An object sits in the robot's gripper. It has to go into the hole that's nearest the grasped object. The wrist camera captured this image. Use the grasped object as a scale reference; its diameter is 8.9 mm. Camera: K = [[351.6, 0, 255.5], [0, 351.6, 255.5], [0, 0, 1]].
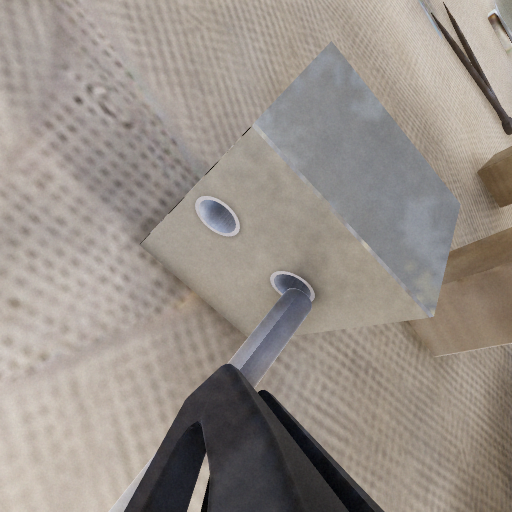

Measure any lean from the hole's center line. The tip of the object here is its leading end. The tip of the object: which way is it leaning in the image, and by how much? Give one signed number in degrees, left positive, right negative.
-9°

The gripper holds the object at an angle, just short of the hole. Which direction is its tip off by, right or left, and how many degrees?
Right, 9 degrees

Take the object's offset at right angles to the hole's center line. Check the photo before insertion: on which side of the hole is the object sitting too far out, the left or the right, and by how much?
The right, 3.5 mm

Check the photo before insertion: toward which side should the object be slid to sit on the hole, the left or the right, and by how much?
The left, 3.5 mm
